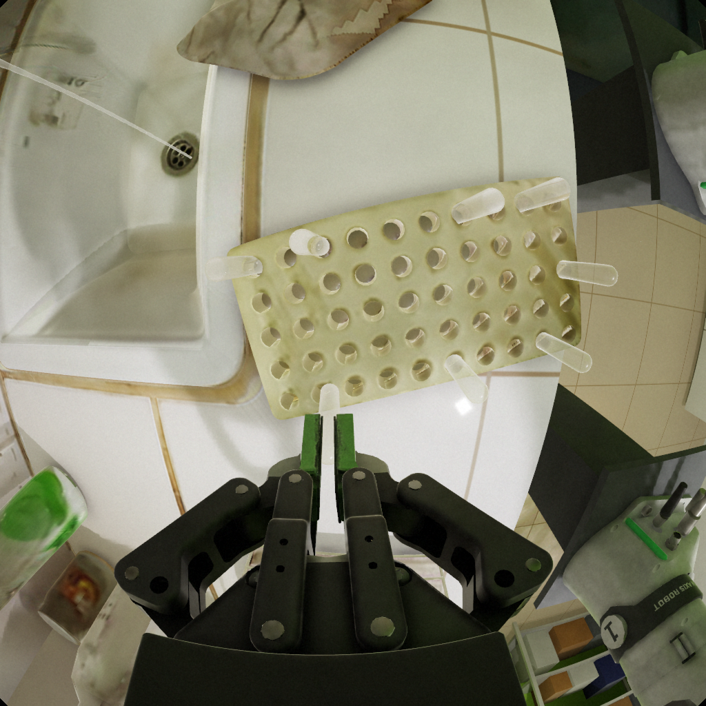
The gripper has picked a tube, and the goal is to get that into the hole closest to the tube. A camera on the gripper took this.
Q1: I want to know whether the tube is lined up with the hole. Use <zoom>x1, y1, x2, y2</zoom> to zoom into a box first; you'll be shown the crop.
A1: <zoom>290, 360, 390, 460</zoom>
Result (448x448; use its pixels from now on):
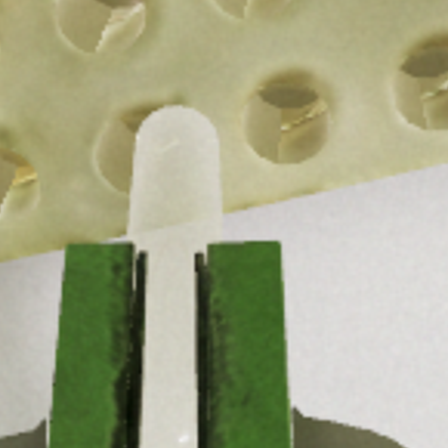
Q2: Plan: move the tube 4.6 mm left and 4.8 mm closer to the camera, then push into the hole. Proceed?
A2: Not yet. That move goes the wrong way. Swing the tube's tail end 4° left, pivoting on its leading end. Shift the tube 4.6 mm left and 4.8 mm farther from the camera. Then slide it straight in.
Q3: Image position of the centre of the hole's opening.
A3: (139, 156)
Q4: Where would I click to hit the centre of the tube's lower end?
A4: (177, 143)
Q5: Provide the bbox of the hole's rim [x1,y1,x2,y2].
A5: [95, 115, 183, 196]
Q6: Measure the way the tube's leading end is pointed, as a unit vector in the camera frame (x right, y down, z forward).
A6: [-0.05, -0.29, 0.96]
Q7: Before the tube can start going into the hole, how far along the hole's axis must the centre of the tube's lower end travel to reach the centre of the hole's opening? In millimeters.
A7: 3.4 mm
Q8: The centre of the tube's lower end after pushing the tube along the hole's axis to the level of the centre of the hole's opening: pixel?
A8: (179, 133)
